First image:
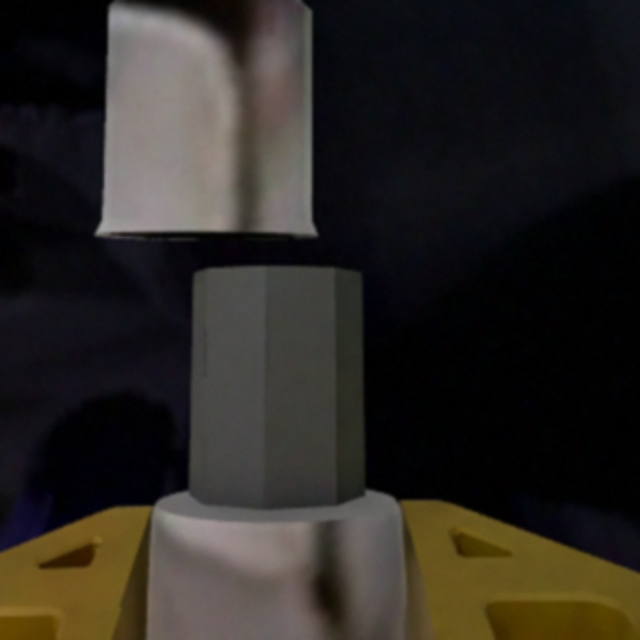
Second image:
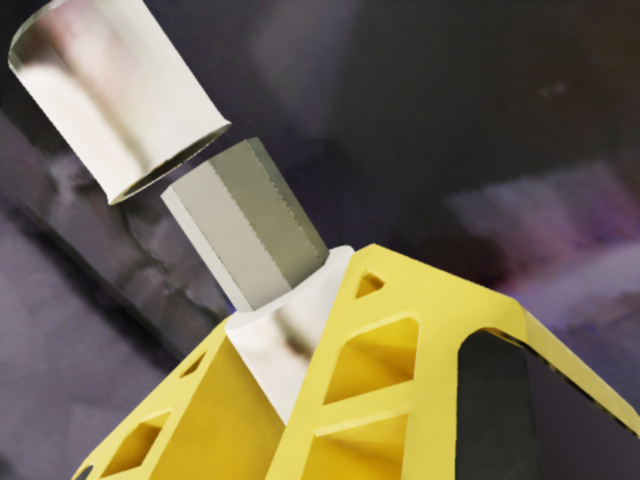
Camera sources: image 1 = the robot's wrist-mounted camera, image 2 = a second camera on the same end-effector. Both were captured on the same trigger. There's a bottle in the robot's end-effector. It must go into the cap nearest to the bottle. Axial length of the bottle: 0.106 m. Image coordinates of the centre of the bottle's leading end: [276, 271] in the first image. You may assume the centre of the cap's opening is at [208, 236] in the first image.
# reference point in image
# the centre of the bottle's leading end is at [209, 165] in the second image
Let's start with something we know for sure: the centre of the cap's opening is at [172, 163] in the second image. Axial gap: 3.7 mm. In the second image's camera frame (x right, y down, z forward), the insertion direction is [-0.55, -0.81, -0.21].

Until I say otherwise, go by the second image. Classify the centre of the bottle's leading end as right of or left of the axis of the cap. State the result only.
Right

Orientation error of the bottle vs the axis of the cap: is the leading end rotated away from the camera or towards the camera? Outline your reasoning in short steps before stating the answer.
Leading end at [209, 165]
30 mm back along its center line: [312, 324]
If it were straight, that would be at [317, 316]
The difference has a component of 4.5 px towards the camera
At about 2.02 px/mm, that's 4.5 / 2.02 = 2.2 mm
Its rear end leans asin(2.2 / 30) = 4° that way, so its leading end points away from the camera
Final answer: Away

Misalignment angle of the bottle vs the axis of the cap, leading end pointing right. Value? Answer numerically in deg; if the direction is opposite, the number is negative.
3

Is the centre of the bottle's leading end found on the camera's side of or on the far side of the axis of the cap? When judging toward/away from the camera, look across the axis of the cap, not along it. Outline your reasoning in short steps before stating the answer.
The second image: leading end at [209, 165], cap at [172, 163]
The first image: leading end at [276, 271], cap at [208, 236]
Let g be the gap along the axis, d the offset away from the second image's camera, and s the offset to the right in the second image
s ≈ 4.5 mm
In the second image it looks 3.2 mm out along the axis: 1.0 g + 0.08 d = 3.2
In the first image it looks 7.1 mm across the axis (right is positive): -0.56 d + 0.83 s = 7.1
Solving: g = 3.7 mm, d = -6.0 mm
Final answer: Camera's side
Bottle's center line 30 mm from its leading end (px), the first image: [278, 584]
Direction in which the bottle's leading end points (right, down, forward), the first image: [-0.01, -0.98, 0.20]
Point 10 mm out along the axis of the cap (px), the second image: [209, 214]
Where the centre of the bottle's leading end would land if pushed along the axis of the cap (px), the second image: [194, 145]
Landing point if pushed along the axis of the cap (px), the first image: [277, 235]
